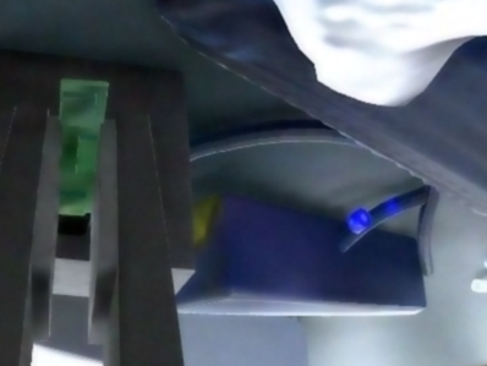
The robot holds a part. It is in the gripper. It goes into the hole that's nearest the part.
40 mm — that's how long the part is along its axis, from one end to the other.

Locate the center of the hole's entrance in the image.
(69, 226)

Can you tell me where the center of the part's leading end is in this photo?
(74, 213)

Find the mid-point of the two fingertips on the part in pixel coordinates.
(78, 164)

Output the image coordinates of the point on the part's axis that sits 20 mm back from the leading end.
(78, 157)

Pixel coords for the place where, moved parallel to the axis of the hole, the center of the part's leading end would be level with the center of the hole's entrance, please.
(68, 237)

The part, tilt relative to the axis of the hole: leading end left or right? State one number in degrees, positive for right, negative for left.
6

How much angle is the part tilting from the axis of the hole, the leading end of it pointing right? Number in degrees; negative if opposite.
6

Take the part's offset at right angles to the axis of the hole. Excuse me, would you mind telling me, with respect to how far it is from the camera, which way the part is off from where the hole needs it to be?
Too near the camera

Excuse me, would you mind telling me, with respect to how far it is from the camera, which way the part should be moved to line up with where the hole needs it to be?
Farther from the camera

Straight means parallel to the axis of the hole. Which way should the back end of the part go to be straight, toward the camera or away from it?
Toward the camera, by 8°.

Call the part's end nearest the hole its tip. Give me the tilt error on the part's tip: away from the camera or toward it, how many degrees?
Toward the camera, 8°
